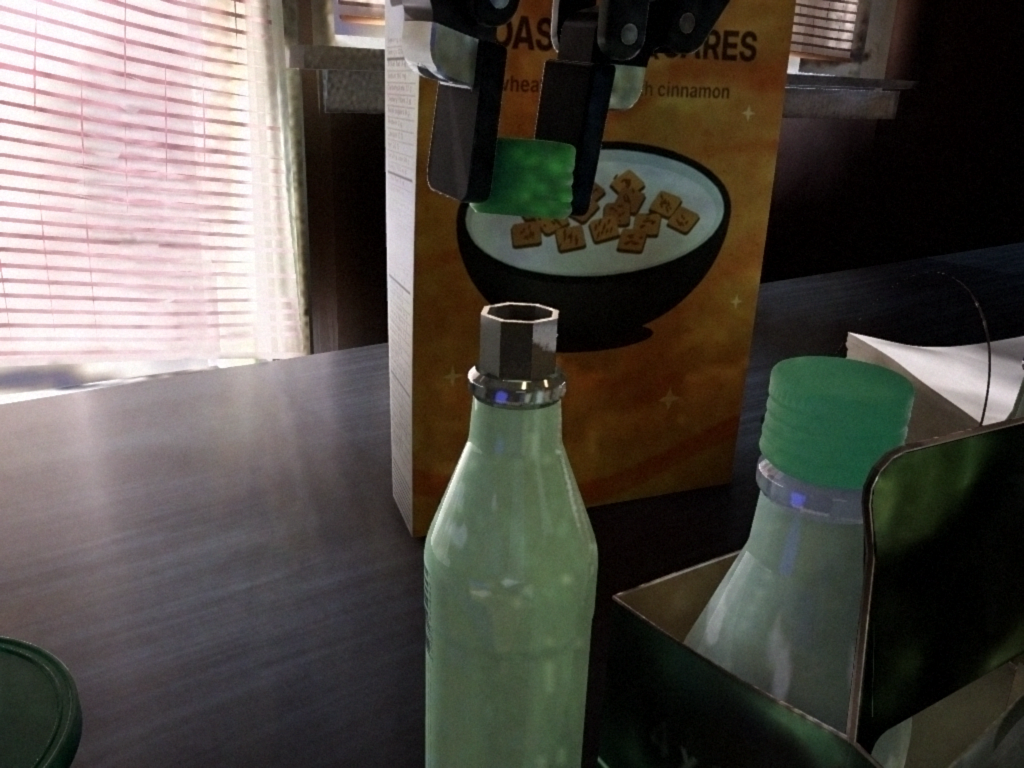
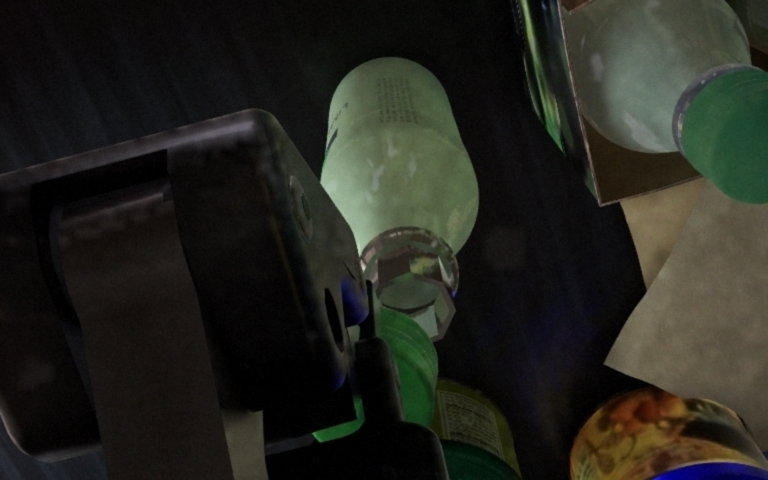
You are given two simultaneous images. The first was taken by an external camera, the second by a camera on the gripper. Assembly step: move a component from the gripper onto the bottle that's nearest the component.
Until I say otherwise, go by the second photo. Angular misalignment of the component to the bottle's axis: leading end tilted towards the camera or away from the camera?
away

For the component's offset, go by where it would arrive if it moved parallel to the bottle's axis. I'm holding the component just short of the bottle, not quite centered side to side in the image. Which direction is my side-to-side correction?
Rightward.

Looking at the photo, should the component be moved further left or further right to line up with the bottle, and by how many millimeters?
Further right, 9 mm

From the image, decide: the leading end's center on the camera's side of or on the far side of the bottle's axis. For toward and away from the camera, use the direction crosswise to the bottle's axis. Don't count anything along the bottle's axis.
camera's side

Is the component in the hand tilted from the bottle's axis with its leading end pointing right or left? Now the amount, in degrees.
right, 6°

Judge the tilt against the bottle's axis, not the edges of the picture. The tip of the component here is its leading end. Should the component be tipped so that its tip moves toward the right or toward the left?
Its tip should move toward the left.
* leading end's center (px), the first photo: (519, 215)
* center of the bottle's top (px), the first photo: (520, 312)
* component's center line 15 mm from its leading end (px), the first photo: (524, 154)
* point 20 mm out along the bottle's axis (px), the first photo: (523, 233)
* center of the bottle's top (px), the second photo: (411, 311)
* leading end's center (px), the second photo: (374, 360)
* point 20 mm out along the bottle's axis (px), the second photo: (416, 358)
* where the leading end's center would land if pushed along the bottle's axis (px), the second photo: (373, 305)
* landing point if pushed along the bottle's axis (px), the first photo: (516, 303)
